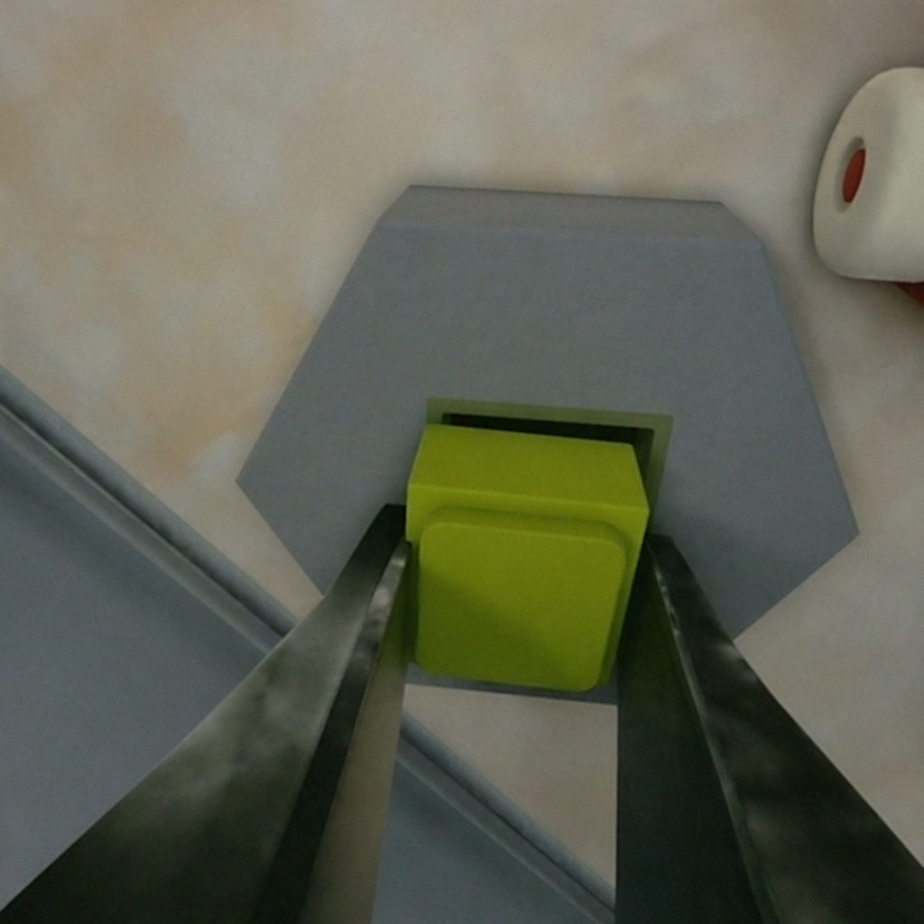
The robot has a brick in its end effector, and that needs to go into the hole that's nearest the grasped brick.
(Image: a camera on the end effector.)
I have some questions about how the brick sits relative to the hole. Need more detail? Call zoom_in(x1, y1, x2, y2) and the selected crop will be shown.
zoom_in(330, 270, 750, 690)
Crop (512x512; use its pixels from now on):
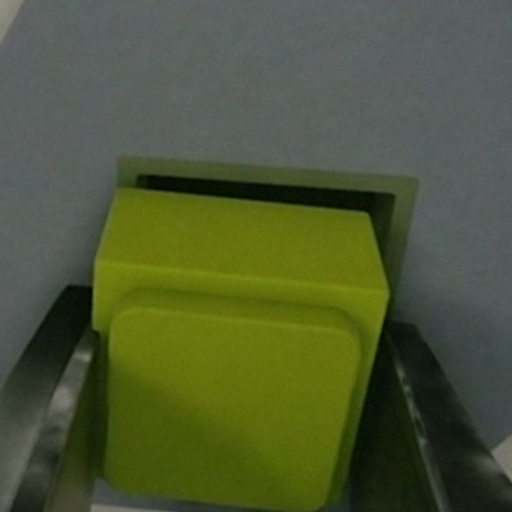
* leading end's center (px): [229, 303]
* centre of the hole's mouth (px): [253, 291]
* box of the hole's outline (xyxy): [131, 173, 396, 395]
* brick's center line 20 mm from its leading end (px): [225, 398]
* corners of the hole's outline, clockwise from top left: [136, 173], [396, 193], [358, 395], [131, 374]
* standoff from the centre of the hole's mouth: 1.0 mm
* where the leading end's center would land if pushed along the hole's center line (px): [229, 299]
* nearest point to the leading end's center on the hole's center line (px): [253, 295]
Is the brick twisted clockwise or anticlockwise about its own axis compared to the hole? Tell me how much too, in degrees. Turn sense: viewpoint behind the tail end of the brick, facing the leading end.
clockwise, 2°
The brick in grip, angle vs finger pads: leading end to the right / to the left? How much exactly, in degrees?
right, 1°
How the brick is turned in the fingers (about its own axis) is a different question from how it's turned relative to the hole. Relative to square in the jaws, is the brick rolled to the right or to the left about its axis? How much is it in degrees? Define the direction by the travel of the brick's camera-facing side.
right, 1°
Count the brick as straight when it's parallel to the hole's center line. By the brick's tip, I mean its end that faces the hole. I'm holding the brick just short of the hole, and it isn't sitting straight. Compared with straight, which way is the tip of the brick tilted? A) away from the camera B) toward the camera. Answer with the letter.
A
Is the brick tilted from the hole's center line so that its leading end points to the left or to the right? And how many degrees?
left, 1°
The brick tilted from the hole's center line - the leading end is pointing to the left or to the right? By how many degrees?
left, 1°
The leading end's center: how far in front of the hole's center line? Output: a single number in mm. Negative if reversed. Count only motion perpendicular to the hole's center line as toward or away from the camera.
-1.6
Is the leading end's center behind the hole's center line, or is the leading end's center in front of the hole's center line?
behind
